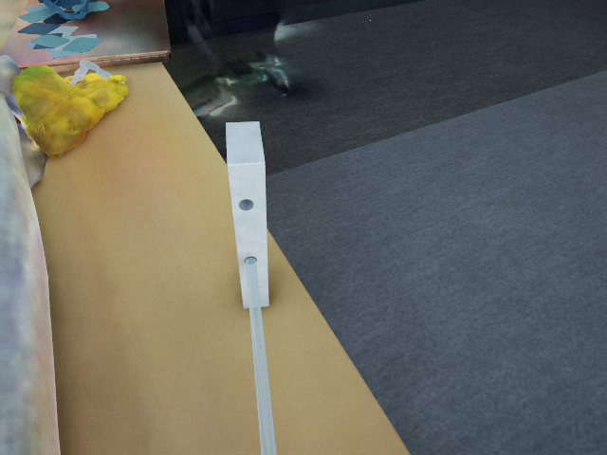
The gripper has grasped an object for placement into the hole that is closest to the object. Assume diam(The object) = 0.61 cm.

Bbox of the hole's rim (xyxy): [243, 256, 257, 264]
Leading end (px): (250, 261)

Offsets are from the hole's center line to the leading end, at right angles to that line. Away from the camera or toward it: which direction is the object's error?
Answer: Toward the camera.

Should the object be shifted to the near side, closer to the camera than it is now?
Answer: No

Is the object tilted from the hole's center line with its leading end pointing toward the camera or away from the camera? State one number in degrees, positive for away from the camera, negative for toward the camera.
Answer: 1
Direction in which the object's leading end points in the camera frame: [-0.16, -0.70, 0.69]
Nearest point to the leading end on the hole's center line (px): (250, 265)
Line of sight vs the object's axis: 50°
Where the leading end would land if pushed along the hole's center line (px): (250, 256)
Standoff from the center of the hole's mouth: 3.6 mm
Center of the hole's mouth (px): (250, 260)
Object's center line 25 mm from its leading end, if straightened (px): (253, 296)
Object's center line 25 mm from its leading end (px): (254, 296)
